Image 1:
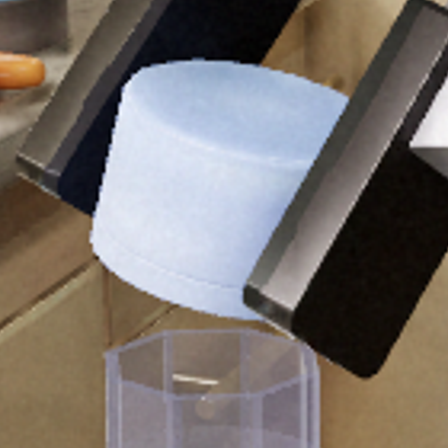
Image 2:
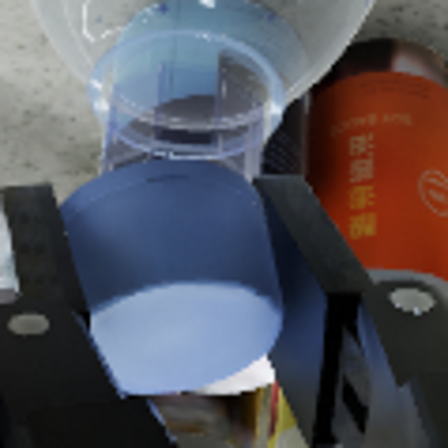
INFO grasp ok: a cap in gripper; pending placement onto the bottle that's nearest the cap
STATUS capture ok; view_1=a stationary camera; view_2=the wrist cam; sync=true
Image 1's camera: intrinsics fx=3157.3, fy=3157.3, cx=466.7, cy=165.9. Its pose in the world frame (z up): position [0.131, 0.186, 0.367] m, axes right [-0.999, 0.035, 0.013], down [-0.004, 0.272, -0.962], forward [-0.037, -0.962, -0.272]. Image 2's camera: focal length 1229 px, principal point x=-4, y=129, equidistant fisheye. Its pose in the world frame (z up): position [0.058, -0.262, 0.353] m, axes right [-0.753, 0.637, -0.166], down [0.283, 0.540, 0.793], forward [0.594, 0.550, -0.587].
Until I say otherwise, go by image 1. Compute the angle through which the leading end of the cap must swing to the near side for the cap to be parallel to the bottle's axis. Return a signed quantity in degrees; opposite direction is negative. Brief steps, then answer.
If it were straight, the cap would be seen about 72° from end-on
It's seen about 67° from end-on
Its rear end leans 72 - 67 = 5° to the near side, so its leading end points to the far side
Answer: 5
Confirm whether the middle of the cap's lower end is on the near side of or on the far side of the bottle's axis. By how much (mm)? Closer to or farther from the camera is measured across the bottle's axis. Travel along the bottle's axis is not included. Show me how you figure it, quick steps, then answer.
Image 1: leading end at x=224, y=262, bottle at x=211, y=362
Image 2: leading end at x=156, y=226, bottle at x=177, y=192
Let g be the gap along the axis, d the offset away from image 1's camera, and s the offset to the right in image 1
s ≈ 1.6 mm
In image 1 it looks 11.1 mm out along the axis: 0.94 g + 0.33 d = 11.1
In image 2 it looks 5.0 mm out along the axis: 0.83 g - 0.44 d - 0.35 s = 5.0
Solving: g = 9.8 mm, d = 5.8 mm
Answer: 5.8 mm to the far side
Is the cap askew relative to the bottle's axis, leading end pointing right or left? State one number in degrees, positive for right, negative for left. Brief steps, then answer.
Leading end at x=224, y=262
10 mm back along its center line: x=243, y=179
If it were straight, that would be at x=224, y=175
The difference has a component of 18.7 px right
At about 9.13 px/mm, that's 18.7 / 9.13 = 2.0 mm
Its rear end leans asin(2.0 / 10) = 12° that way, so its leading end points left
Answer: -12
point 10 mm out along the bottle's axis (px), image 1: x=210, y=275
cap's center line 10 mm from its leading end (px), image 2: x=166, y=287
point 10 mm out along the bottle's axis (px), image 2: x=171, y=250
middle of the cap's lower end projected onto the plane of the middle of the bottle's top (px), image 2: x=162, y=168
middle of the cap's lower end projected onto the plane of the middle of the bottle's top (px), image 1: x=225, y=345
